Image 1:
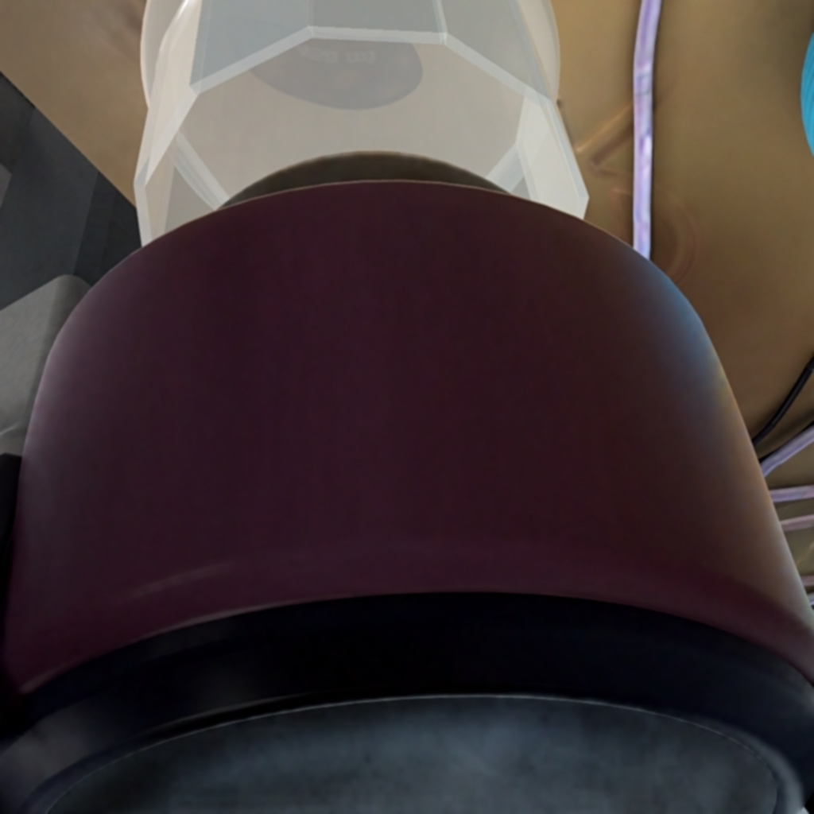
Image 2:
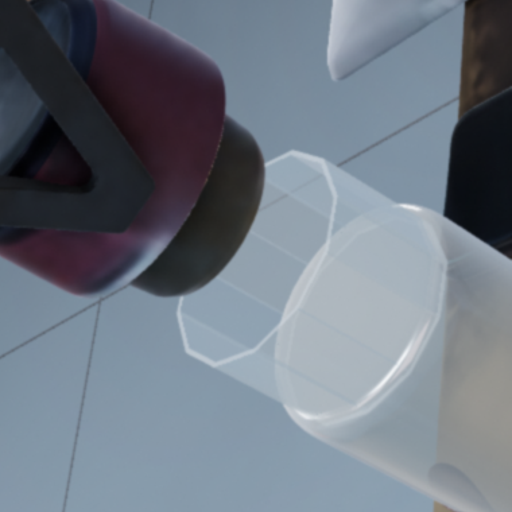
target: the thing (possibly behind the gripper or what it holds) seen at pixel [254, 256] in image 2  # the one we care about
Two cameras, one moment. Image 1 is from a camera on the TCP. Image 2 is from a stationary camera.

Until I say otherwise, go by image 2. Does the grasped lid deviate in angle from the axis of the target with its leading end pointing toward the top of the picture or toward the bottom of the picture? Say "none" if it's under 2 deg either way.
none
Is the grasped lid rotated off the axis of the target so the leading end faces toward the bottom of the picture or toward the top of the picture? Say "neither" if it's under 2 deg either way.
neither
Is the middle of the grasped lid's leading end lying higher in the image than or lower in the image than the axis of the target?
higher
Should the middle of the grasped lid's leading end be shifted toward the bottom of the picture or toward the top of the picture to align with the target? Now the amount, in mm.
3.1 mm down
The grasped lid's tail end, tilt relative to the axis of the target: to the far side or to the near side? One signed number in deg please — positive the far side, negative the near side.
0
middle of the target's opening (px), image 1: (364,239)
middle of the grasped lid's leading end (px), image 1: (372,305)
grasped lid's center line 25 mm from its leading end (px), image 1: (383,462)
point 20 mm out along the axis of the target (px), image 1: (372,338)
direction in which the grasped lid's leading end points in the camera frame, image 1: [-0.07, -0.74, 0.67]
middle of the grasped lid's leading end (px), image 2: (209,217)
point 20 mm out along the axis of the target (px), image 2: (195,223)
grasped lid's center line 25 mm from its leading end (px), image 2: (131,174)
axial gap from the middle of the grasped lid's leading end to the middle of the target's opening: 17.3 mm
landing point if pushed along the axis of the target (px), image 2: (259,246)
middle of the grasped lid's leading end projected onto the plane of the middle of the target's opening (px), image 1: (366,220)
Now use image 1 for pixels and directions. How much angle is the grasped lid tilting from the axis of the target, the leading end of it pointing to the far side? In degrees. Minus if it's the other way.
0
